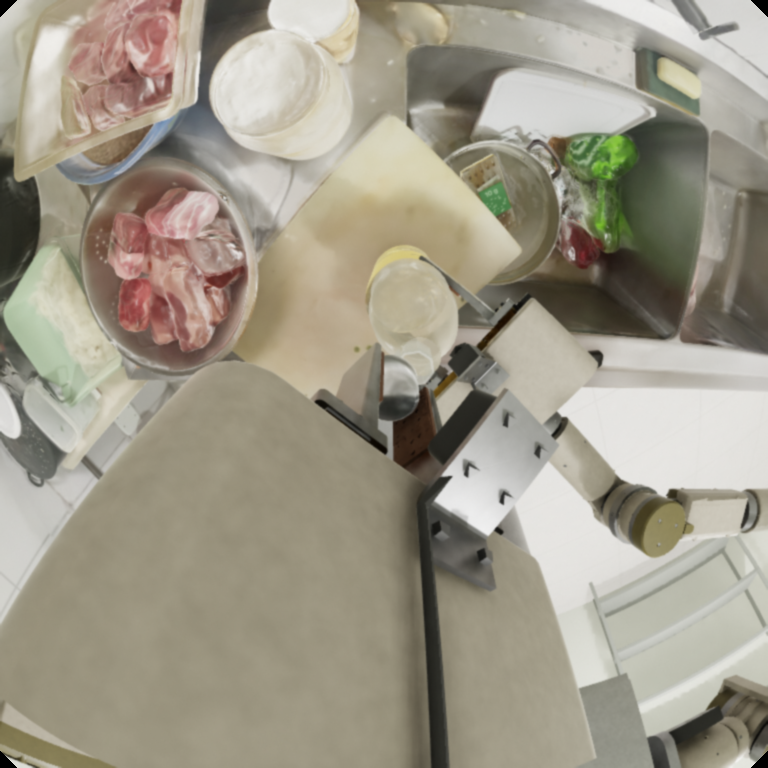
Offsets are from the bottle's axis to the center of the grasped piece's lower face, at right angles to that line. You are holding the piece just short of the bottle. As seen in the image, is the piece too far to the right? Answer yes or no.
No

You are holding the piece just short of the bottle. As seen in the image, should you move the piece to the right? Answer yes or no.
Yes

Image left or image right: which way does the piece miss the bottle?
Image left

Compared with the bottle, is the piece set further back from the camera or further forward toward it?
Further forward

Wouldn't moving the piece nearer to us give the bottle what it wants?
No

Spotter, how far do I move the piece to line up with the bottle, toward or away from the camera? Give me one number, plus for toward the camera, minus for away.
-6.1 mm
